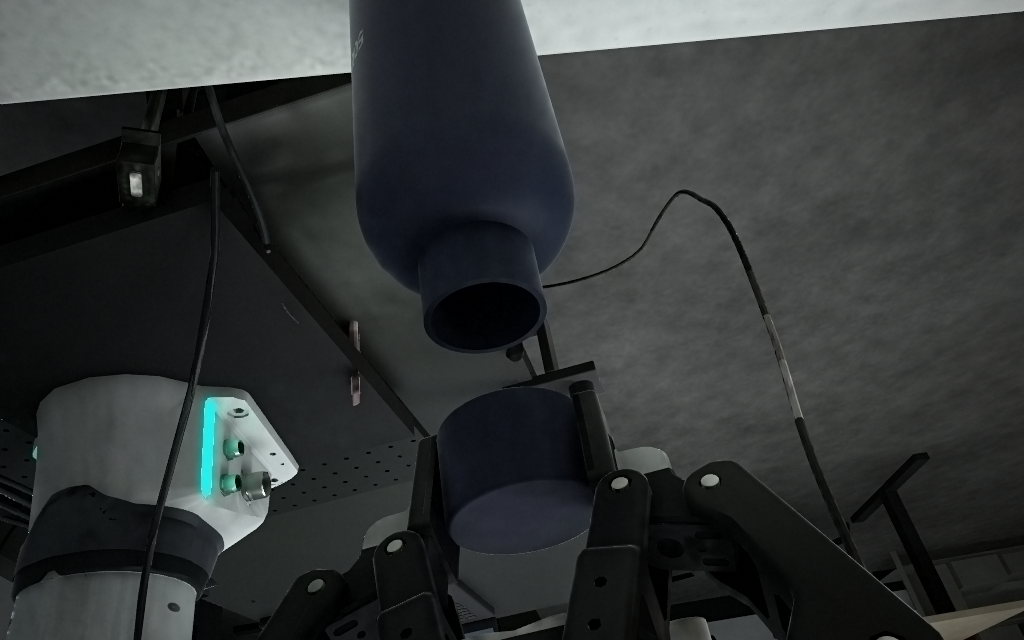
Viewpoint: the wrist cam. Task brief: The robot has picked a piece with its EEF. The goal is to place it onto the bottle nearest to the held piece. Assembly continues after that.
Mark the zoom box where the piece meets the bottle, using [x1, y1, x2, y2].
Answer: [290, 180, 650, 540]
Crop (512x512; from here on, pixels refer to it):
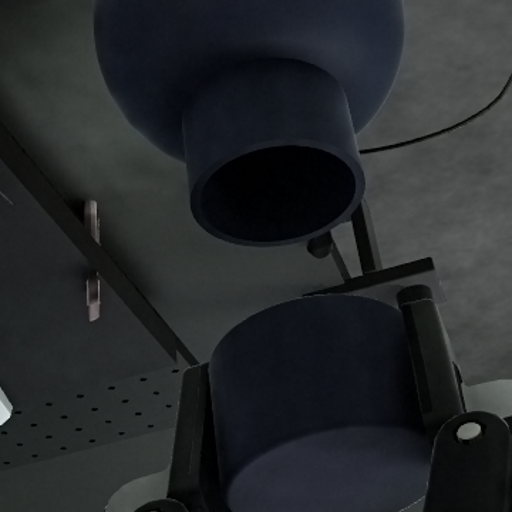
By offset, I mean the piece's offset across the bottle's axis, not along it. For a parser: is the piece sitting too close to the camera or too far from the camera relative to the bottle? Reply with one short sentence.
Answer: It is too far from the camera.
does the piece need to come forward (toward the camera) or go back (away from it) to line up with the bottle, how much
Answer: forward, 14 mm
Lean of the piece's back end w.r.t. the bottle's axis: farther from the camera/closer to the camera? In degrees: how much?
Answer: Closer, 5 degrees
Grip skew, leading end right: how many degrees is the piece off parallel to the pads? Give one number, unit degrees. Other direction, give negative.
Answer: -1
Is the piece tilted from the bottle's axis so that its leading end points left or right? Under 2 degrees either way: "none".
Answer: none
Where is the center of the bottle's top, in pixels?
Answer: (278, 196)
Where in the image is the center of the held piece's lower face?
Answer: (313, 354)
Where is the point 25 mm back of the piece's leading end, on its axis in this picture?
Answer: (334, 468)
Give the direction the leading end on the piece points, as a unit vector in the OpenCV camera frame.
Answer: [-0.16, -0.74, 0.65]
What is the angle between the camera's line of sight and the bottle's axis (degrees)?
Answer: 53 degrees
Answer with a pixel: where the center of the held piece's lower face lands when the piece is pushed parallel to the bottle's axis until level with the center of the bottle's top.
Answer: (292, 234)
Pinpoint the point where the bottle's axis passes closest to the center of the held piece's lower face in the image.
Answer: (299, 321)
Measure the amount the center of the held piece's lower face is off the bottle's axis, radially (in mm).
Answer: 15 mm
